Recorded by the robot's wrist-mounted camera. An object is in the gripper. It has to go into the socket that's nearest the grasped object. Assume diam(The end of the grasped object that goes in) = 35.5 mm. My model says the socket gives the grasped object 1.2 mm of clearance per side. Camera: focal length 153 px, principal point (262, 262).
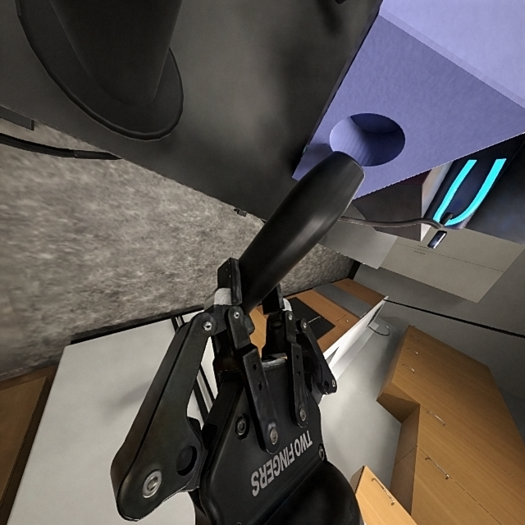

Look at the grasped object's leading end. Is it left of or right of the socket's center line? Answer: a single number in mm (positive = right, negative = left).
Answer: -2
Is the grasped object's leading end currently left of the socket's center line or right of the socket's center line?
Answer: Left
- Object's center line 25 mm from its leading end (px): (318, 200)
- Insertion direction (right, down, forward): [0.42, -0.90, -0.16]
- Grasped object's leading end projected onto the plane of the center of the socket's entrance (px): (356, 149)
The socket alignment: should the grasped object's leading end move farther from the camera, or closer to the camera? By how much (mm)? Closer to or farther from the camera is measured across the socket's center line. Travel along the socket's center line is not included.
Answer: 5 mm closer
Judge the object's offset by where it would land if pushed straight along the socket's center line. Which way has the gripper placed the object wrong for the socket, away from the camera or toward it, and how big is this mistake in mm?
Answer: Away from the camera, 5 mm.
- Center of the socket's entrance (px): (362, 144)
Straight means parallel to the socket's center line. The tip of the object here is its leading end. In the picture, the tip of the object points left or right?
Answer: right
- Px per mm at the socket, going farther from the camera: 1.4
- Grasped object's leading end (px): (349, 164)
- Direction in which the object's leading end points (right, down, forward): [0.58, -0.70, -0.41]
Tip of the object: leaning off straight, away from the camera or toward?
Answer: Toward
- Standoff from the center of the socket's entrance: 9 mm
